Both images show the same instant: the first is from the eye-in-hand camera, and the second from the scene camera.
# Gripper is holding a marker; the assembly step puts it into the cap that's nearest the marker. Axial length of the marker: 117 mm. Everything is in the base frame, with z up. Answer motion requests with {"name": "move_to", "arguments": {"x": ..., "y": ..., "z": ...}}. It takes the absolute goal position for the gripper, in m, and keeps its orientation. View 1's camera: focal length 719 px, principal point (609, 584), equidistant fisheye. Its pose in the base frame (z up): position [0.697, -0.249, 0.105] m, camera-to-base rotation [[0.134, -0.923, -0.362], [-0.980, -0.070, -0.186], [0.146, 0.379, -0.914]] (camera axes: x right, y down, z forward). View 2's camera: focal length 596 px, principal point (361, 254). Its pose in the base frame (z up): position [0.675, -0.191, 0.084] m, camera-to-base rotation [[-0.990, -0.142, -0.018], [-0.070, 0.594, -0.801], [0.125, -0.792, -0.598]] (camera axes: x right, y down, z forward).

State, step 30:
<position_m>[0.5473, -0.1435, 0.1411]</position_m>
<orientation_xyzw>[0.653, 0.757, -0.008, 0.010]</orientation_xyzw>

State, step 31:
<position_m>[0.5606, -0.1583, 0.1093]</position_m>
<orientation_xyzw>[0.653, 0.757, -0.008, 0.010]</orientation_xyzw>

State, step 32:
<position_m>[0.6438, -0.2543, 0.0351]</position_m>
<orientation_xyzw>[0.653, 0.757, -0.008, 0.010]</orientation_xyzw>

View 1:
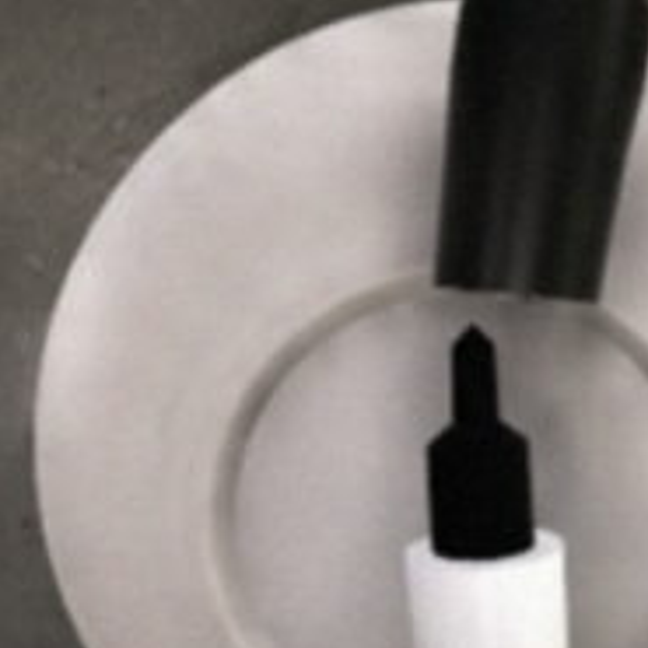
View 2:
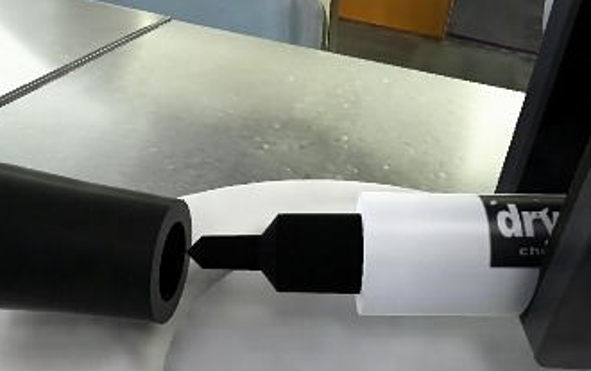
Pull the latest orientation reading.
[0.653, 0.757, -0.008, 0.010]
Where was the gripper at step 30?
[0.5473, -0.1435, 0.1411]
